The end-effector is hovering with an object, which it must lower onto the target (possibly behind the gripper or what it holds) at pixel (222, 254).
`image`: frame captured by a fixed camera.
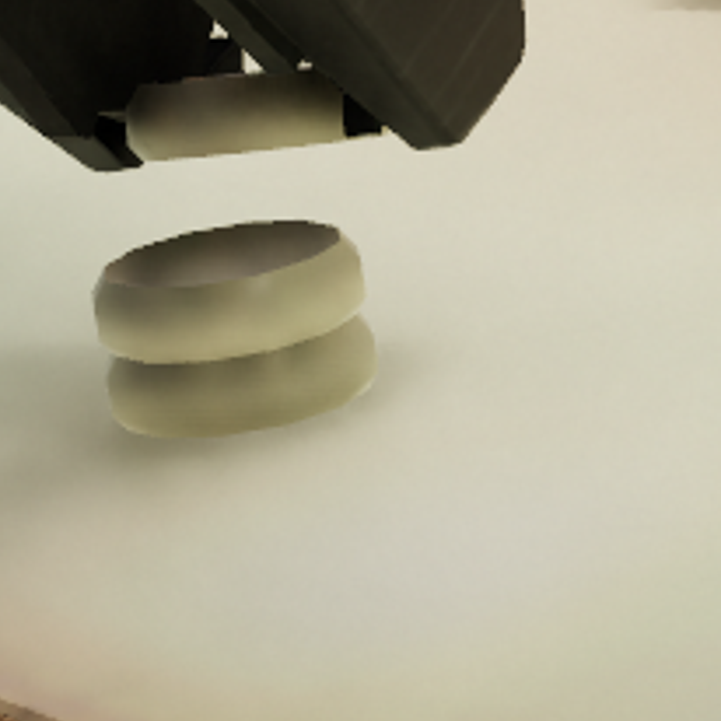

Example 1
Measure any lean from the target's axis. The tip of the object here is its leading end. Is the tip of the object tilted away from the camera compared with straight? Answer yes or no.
no
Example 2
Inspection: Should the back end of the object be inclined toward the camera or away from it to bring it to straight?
The back end should be inclined 11° toward the camera.
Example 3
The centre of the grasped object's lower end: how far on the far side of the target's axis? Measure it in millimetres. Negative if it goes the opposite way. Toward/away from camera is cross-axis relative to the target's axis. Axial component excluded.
6
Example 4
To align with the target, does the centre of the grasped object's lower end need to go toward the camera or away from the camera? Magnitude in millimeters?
Toward, 6 mm
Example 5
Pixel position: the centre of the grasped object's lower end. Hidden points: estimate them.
(268, 147)
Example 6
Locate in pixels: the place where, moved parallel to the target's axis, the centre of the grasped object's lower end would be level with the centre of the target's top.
(280, 219)
